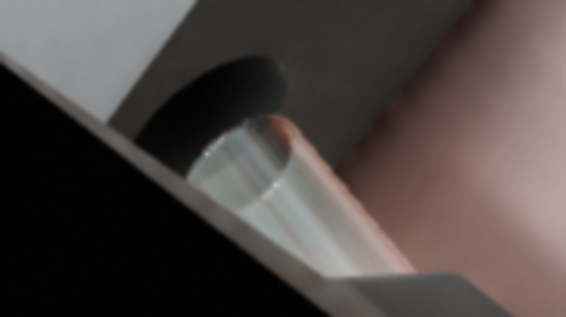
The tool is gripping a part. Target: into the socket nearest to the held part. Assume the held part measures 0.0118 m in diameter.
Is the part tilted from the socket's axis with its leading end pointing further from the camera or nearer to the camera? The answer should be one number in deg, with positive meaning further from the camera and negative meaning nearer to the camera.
+9
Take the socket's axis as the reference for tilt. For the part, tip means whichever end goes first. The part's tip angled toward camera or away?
away
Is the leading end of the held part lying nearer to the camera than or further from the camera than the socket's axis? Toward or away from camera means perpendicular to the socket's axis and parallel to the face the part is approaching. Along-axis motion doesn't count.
Further
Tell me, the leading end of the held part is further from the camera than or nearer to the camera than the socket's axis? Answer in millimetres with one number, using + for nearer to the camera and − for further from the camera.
-5.5
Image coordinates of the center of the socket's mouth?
[208, 127]
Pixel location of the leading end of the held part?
[240, 166]
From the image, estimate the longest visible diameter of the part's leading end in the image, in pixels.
134 px
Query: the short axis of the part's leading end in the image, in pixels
74 px
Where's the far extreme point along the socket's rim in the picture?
[234, 161]
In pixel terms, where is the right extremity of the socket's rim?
[284, 68]
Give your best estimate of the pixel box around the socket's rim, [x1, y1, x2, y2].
[124, 56, 287, 196]
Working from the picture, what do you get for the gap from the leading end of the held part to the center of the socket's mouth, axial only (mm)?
2.2 mm
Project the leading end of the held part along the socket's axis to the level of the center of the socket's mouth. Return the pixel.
[227, 149]
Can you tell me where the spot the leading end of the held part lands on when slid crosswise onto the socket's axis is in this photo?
[222, 146]
